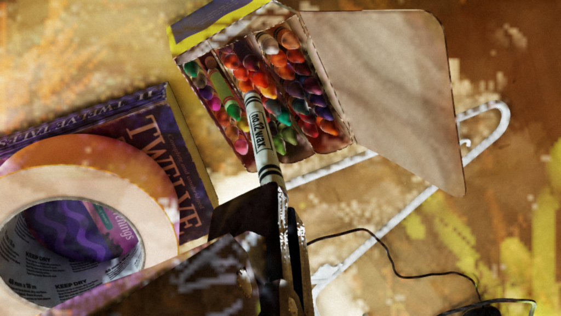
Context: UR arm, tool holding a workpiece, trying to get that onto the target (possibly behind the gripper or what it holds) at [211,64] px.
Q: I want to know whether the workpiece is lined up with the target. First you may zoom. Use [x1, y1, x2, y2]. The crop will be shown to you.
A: [160, 0, 310, 150]
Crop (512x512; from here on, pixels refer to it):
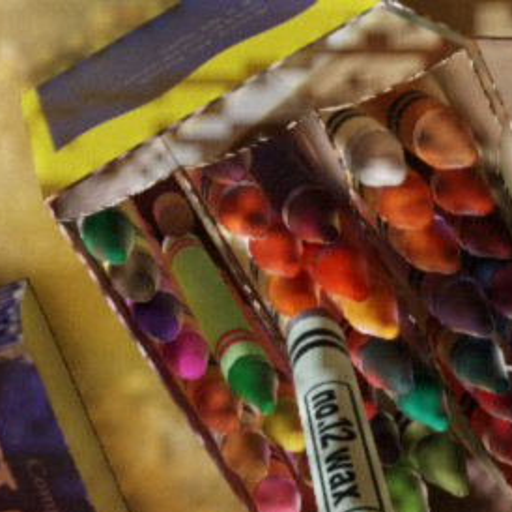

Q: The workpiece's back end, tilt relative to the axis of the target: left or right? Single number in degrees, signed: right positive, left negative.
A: -8

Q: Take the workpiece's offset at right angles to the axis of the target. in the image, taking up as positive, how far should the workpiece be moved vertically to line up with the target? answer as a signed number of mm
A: -9.1 mm

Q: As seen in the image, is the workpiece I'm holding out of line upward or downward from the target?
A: upward

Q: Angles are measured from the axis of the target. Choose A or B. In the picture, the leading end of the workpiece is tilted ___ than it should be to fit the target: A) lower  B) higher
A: B

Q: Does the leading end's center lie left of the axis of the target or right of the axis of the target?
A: right

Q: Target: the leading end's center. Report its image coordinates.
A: (313, 332)

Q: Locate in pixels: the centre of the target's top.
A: (176, 220)

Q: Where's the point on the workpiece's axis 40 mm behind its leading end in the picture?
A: (345, 468)

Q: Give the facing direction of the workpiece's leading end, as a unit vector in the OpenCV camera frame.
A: [-0.15, -0.51, 0.84]

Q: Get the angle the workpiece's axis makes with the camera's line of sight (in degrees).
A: 23°

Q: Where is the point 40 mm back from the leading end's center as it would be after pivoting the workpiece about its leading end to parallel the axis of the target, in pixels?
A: (393, 446)

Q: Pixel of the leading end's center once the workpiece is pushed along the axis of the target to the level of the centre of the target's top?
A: (201, 172)

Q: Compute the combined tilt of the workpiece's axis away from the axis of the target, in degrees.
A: 9°
